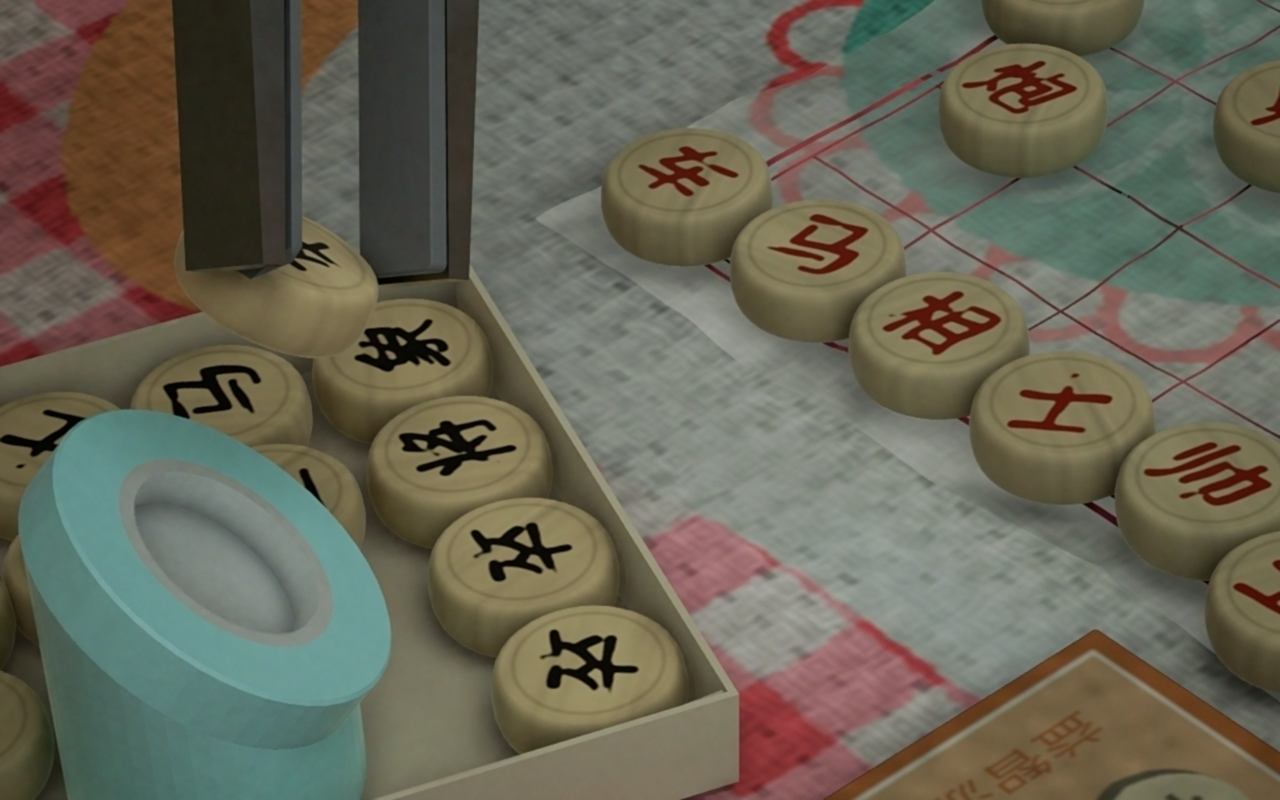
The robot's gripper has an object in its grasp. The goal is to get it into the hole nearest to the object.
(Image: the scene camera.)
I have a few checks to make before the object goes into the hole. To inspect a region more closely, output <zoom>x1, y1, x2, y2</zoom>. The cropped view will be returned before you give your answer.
<zoom>0, 70, 730, 800</zoom>
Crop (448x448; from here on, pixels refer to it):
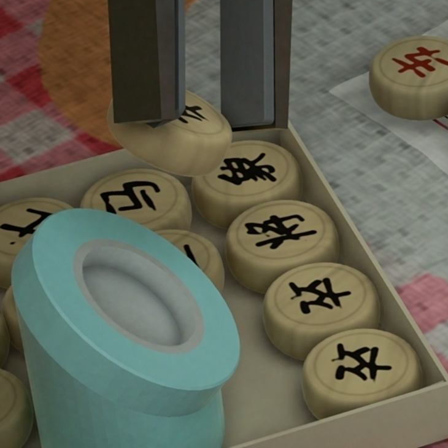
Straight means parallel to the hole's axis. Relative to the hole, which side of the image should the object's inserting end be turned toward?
Left
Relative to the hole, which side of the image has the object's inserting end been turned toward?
Right
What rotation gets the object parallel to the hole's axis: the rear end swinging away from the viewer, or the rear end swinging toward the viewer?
toward
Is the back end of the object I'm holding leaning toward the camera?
No.
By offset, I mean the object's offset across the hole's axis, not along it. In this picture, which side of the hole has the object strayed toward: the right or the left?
It has strayed toward the left.
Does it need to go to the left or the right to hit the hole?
right
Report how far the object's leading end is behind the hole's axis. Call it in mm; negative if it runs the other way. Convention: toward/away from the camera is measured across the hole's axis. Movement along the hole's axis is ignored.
11.0
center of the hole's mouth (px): (139, 295)
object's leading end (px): (159, 147)
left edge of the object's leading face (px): (106, 120)
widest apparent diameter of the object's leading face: 119 px
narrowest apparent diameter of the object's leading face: 44 px
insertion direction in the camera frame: [-0.57, 0.68, 0.45]
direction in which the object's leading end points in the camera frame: [-0.43, 0.83, 0.35]
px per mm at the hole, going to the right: 4.4
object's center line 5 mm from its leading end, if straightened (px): (171, 132)
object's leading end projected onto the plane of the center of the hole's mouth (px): (95, 230)
